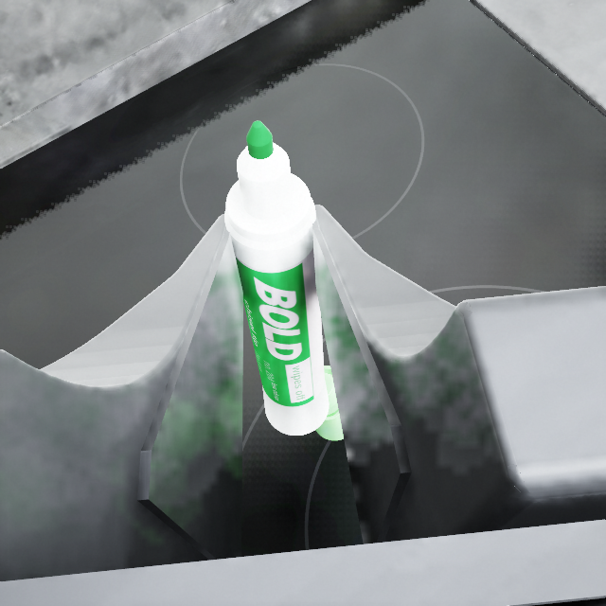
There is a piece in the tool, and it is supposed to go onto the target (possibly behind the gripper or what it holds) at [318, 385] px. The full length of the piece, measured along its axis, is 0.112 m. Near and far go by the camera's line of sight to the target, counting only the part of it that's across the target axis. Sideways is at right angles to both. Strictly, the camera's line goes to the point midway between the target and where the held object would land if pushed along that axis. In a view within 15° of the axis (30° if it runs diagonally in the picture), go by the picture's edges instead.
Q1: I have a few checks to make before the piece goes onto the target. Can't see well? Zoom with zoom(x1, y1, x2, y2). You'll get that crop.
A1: zoom(240, 340, 390, 490)
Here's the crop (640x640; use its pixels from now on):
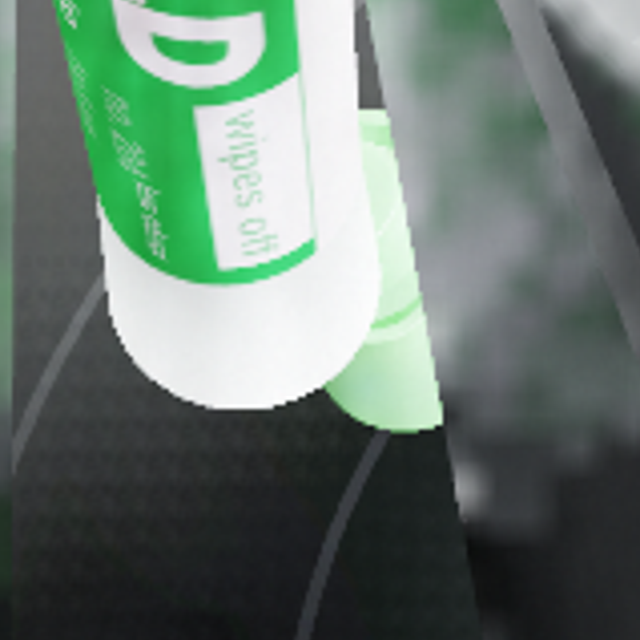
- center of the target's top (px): (335, 194)
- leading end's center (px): (244, 281)
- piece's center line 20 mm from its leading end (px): (226, 153)
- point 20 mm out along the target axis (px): (272, 73)
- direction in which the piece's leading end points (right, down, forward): [0.05, 0.53, 0.85]
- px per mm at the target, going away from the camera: 12.6
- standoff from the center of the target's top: 3.4 mm
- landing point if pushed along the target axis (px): (255, 300)
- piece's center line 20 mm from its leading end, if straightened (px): (171, 165)
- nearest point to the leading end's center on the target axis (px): (325, 174)

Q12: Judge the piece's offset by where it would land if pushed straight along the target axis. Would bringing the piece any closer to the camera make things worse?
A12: Yes

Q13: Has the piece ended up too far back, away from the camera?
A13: No

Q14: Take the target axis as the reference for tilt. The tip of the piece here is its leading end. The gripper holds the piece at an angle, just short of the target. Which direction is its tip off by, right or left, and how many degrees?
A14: Left, 10 degrees

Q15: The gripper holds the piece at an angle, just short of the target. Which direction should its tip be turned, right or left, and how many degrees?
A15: Right, 10 degrees
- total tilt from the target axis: 10 degrees
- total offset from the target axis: 9.5 mm
